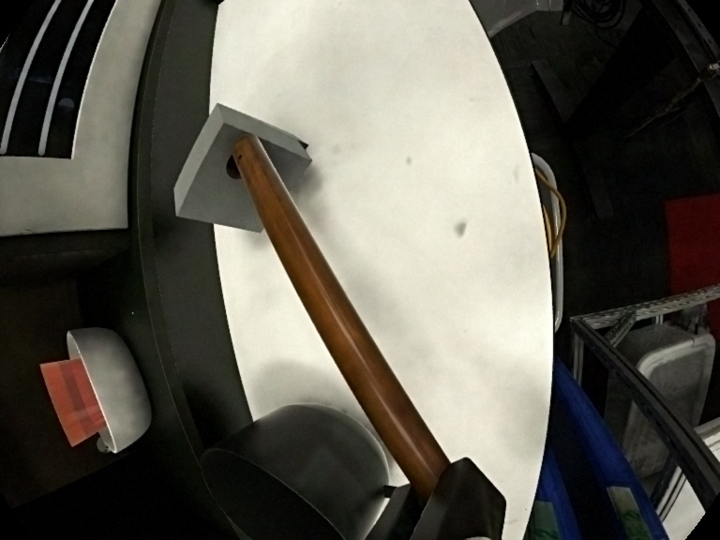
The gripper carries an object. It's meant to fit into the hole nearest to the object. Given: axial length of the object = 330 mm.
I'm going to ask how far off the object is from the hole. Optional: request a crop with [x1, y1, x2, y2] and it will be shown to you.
[160, 60, 290, 190]
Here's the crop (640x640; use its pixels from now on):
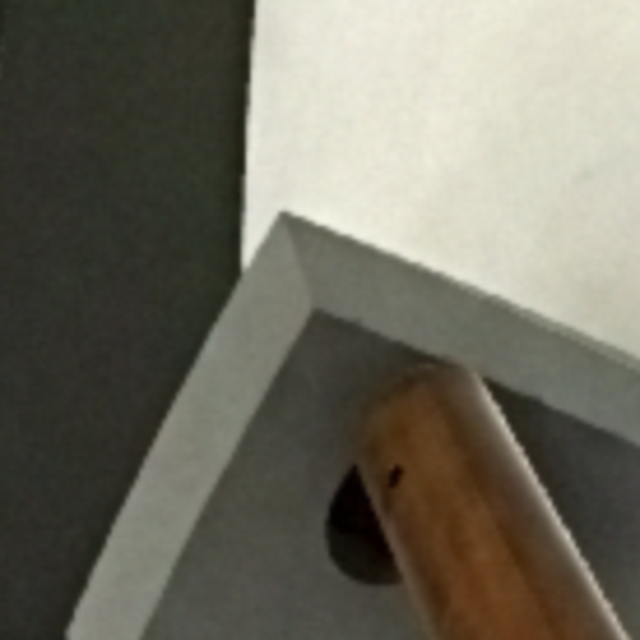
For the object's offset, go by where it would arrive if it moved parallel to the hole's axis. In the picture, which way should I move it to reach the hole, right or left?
left
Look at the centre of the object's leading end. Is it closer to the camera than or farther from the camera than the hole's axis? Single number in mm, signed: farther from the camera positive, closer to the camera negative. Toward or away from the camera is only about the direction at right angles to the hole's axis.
-10.6
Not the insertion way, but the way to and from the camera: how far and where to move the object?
10.6 mm farther from the camera
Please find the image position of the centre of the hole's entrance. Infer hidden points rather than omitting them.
(408, 506)
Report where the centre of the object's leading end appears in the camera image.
(417, 421)
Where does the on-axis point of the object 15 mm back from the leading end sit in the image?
(451, 490)
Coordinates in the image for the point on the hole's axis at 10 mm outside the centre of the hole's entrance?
(428, 555)
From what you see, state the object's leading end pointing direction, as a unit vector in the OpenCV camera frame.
[-0.50, -0.75, 0.44]
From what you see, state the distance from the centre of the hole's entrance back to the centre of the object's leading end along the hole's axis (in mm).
1.4
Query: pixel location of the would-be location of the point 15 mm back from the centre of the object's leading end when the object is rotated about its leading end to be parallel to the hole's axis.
(448, 492)
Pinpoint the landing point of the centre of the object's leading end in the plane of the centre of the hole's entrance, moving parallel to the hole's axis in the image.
(414, 415)
